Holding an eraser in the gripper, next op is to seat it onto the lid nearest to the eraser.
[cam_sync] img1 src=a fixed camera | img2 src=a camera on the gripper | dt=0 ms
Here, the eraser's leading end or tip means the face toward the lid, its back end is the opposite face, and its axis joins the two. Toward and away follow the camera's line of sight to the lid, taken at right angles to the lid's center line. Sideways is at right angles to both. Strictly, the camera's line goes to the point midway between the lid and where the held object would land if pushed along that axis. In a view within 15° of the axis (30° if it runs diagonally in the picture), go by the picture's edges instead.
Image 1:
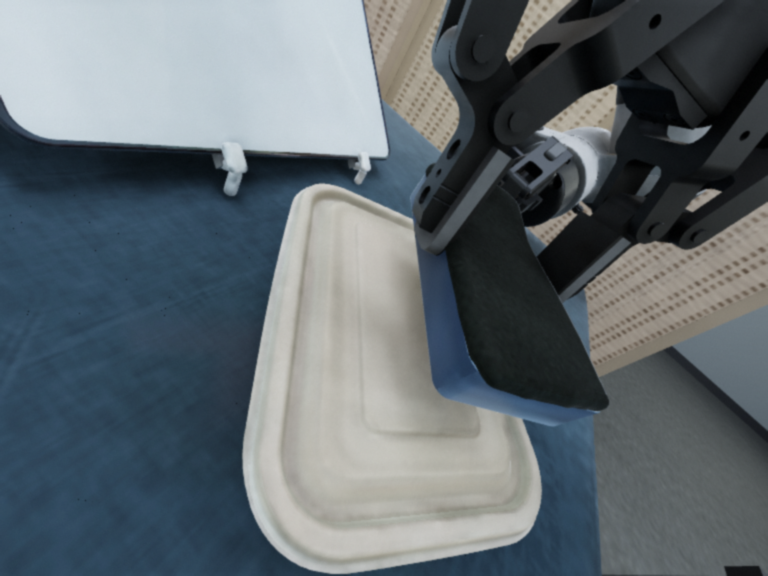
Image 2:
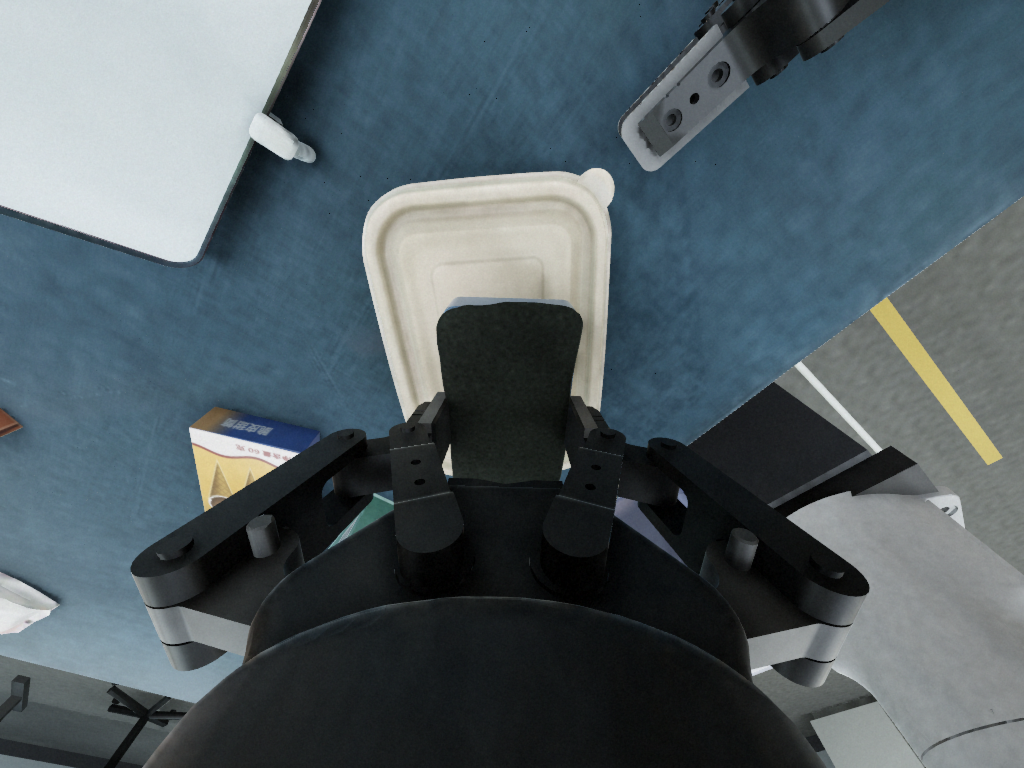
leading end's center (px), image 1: (467, 286)
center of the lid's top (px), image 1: (410, 309)
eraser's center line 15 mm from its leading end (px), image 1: (494, 263)
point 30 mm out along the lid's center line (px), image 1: (448, 270)
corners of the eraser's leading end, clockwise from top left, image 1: (408, 192), (484, 235), (558, 430), (431, 396)
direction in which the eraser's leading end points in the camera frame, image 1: [-0.51, 0.59, 0.63]
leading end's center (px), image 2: (508, 403)
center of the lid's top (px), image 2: (495, 365)
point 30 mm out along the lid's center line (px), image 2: (491, 392)
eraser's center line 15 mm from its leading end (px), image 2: (508, 420)
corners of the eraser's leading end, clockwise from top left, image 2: (448, 295), (574, 299), (552, 481), (460, 479)
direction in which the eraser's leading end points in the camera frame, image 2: [0.00, -0.50, 0.87]
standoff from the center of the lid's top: 31 mm
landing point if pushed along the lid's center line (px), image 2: (510, 374)
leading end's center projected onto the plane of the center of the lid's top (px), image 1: (425, 323)
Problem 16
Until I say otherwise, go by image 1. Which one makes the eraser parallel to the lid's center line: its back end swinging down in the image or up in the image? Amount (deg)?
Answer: 1° up
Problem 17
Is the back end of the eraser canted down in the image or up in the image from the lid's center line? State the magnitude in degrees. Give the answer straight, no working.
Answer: 1° down
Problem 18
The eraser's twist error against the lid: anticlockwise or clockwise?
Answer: The twist error is clockwise.
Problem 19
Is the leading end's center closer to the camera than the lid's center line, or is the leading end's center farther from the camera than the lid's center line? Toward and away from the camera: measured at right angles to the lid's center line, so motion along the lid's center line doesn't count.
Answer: farther
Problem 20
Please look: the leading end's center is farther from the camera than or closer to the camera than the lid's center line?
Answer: farther
